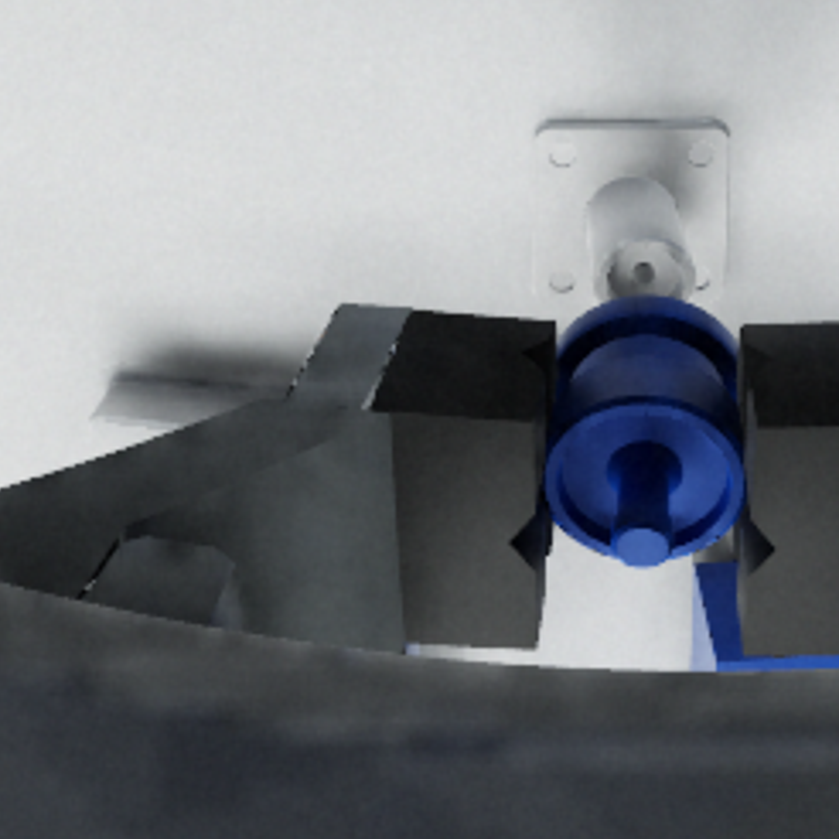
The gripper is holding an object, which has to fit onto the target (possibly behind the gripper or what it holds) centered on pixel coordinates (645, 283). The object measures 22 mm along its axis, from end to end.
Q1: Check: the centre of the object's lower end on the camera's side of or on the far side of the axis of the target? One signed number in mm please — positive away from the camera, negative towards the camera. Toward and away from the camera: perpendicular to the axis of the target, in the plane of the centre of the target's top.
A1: 3.5

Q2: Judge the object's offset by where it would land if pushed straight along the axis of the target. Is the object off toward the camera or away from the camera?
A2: away from the camera

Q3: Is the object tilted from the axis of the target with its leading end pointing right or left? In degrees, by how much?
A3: 5.8° right
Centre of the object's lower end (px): [647, 378]
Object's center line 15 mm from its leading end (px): [644, 485]
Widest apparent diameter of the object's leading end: 199 px
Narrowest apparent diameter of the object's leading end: 166 px
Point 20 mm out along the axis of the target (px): [672, 400]
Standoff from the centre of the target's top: 9.7 mm
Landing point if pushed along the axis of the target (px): [636, 324]
